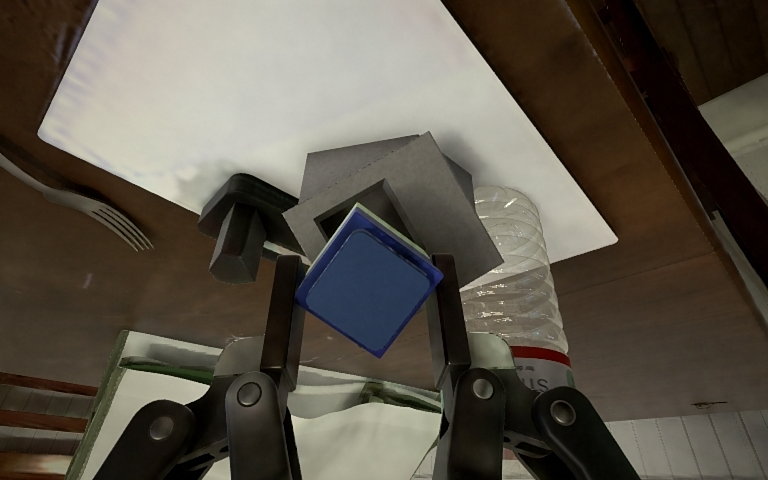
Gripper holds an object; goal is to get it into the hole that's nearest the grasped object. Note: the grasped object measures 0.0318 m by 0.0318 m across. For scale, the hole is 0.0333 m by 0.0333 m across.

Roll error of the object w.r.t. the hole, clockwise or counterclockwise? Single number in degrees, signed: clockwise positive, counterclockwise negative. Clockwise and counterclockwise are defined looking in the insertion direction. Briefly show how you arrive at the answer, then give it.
Across its leading end, its midline runs from (332, 235) to (399, 283)
Matched to the hole, that would run from (345, 223) to (386, 294)
So it's rolled about 24° counterclockwise
Answer: -24

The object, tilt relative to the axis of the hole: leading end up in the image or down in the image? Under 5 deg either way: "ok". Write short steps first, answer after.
Leading end at (366, 259)
30 mm back along its center line: (367, 280)
If it were straight, that would be at (367, 262)
The difference has a component of 18.0 px down in the image
At about 3.24 px/mm, that's 18.0 / 3.24 = 5.6 mm
Its back end leans asin(5.6 / 30) = 11° that way, so its leading end points up in the image
Answer: up

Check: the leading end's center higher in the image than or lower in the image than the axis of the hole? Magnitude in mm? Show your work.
Leading end at (366, 259), hole at (370, 234)
Gap along the axis ≈ 6.1 mm
Pushed straight in, it lands at (366, 259)
Its miss has a component of 25.0 px down in the image
Scale that way ≈ 2.5 px/mm
Offset = 25.0 / 2.5 = 10.0 mm
Answer: 10.0 mm lower

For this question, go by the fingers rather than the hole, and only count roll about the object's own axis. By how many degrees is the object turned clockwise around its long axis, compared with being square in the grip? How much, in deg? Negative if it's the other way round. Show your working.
Across its leading end, its midline runs from (332, 235) to (399, 283)
Square in the fingers, that would run from (325, 259) to (407, 259)
So it's rolled about 36° clockwise
Answer: 36
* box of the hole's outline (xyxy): [312, 177, 426, 291]
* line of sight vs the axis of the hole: 2 deg
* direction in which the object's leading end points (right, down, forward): [-0.05, -0.17, 0.98]
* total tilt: 11 deg
